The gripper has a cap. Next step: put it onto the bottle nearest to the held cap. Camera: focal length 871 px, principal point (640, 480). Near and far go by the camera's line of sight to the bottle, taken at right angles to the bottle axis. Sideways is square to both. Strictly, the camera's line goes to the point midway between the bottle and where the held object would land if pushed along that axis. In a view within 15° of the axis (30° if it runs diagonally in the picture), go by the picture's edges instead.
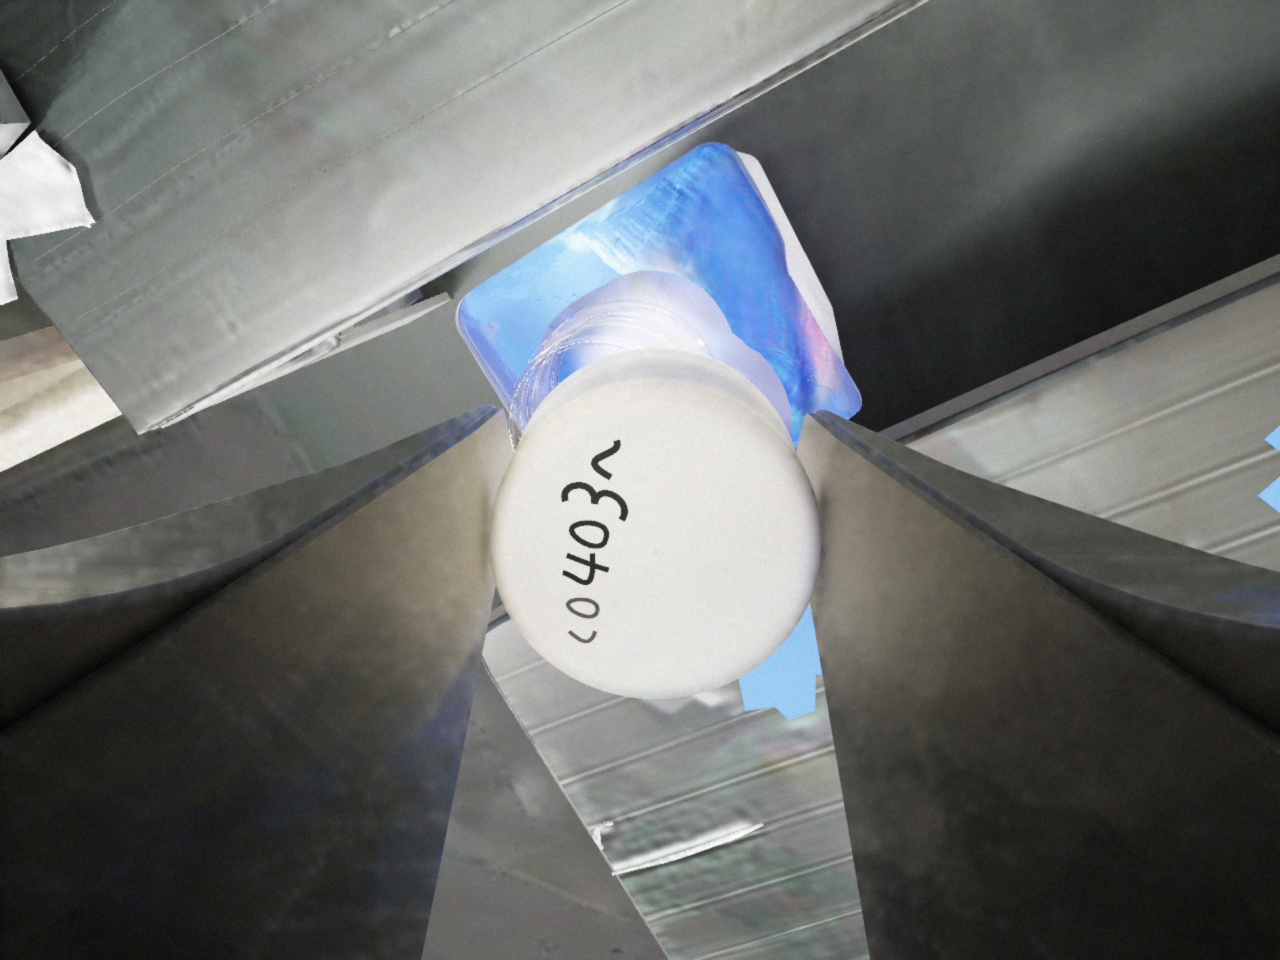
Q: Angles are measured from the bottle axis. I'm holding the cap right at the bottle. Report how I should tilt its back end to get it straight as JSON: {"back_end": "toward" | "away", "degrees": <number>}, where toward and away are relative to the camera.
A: {"back_end": "away", "degrees": 8}

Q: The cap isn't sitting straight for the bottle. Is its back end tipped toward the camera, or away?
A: Toward

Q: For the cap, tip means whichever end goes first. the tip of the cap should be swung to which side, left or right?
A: right

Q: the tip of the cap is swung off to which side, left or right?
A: left

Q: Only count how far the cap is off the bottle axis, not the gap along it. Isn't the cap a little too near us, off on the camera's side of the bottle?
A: Yes

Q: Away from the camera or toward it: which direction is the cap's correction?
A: Away from the camera.

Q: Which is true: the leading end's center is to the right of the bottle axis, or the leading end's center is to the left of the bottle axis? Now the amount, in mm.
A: Right, 13.1 mm
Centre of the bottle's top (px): (595, 428)
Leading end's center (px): (655, 490)
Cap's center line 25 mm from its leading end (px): (655, 550)
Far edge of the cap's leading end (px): (587, 604)
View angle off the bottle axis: 21 deg
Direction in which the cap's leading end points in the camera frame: [0.02, -0.27, 0.96]
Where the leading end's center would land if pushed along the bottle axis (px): (680, 431)
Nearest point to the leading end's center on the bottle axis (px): (551, 486)
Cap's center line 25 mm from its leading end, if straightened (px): (623, 565)
